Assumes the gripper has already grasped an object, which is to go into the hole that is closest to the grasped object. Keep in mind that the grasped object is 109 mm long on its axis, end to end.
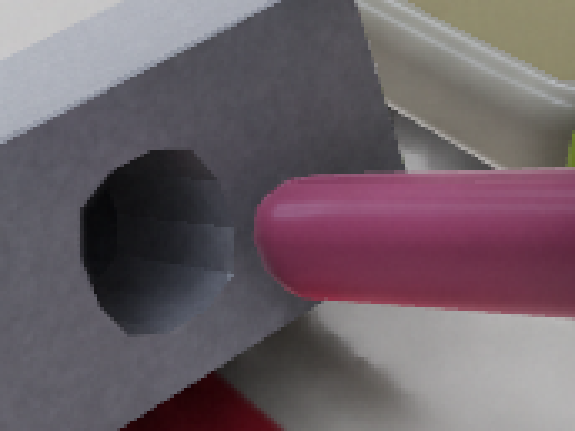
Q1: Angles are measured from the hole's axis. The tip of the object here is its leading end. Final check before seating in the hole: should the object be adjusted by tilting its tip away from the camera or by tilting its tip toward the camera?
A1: It should be adjusted by tilting its tip 4° away from the camera.
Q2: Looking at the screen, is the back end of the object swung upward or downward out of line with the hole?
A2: upward
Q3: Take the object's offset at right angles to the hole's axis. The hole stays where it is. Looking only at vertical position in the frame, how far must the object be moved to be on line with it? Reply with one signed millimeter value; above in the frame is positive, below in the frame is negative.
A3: -1.9 mm
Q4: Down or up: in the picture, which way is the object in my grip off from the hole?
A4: up
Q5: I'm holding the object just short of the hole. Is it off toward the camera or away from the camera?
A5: It's off away from the camera.
